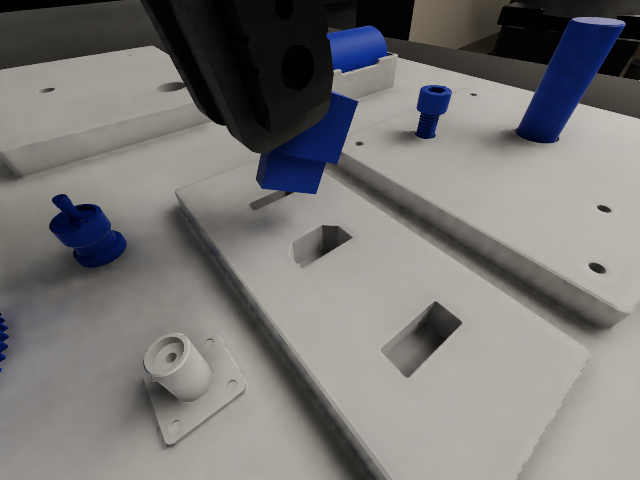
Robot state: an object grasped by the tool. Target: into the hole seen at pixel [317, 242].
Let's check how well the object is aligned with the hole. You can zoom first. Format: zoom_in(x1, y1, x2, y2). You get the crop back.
zoom_in(190, 100, 390, 300)
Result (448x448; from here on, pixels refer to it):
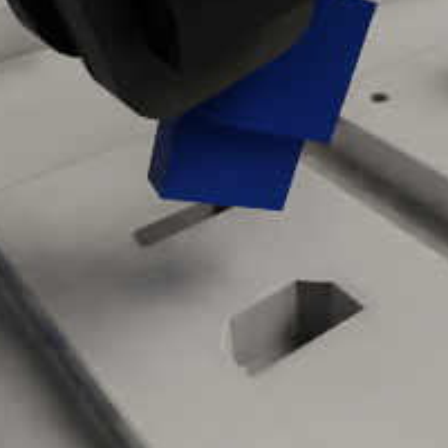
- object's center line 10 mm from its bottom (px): [233, 114]
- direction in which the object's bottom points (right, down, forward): [-0.30, 0.83, 0.48]
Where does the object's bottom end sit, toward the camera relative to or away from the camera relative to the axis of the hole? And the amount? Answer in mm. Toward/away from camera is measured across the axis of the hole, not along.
10.3 mm away
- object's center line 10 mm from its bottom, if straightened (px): [204, 119]
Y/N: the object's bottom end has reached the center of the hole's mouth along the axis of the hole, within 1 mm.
no
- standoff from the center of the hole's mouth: 13.5 mm
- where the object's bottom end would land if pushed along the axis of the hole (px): [223, 271]
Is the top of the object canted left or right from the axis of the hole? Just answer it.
right
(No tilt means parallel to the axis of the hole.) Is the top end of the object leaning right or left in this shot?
Right.
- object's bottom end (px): [213, 191]
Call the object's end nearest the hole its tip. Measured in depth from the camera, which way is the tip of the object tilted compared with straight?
Toward the camera
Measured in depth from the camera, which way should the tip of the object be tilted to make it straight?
Away from the camera
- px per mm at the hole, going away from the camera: 5.5
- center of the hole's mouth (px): [285, 318]
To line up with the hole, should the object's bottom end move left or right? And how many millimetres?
7.9 mm right
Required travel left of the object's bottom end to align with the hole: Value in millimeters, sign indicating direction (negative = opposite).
-7.9
